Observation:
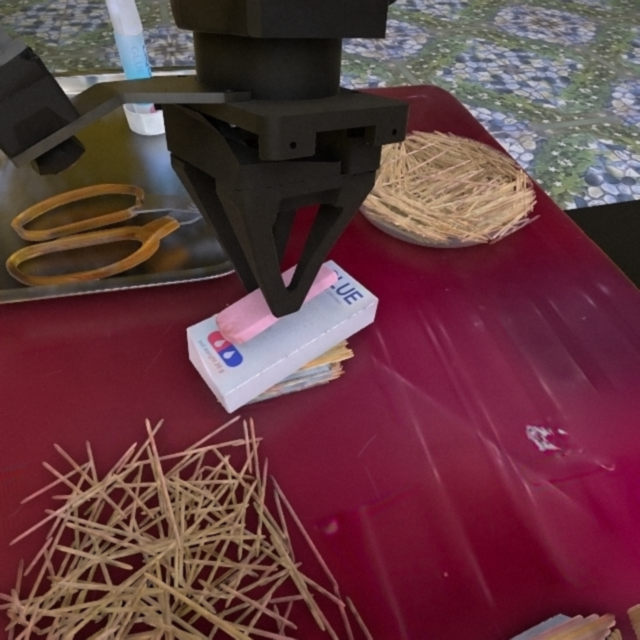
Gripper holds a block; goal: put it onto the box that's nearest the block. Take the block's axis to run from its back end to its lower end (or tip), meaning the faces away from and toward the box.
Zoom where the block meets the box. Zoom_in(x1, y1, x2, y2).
zoom_in(150, 200, 490, 540)
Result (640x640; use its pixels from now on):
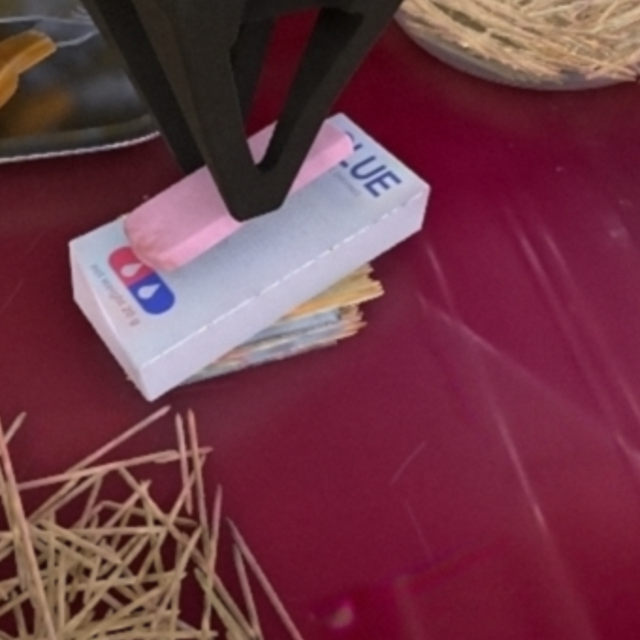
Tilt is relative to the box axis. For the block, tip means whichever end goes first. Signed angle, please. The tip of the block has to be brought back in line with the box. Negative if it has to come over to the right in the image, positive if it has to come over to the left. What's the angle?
12.6°
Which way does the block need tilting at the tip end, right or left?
Left
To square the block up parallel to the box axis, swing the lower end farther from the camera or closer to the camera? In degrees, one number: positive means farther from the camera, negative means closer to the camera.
7.6
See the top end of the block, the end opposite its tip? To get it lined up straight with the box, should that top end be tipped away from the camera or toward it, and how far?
Toward the camera, 7.6 degrees.
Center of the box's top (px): (247, 219)
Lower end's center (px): (239, 195)
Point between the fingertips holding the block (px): (231, 193)
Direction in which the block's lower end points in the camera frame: [0.20, 0.71, 0.68]
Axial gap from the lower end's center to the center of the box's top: 10 mm
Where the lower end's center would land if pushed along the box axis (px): (240, 217)
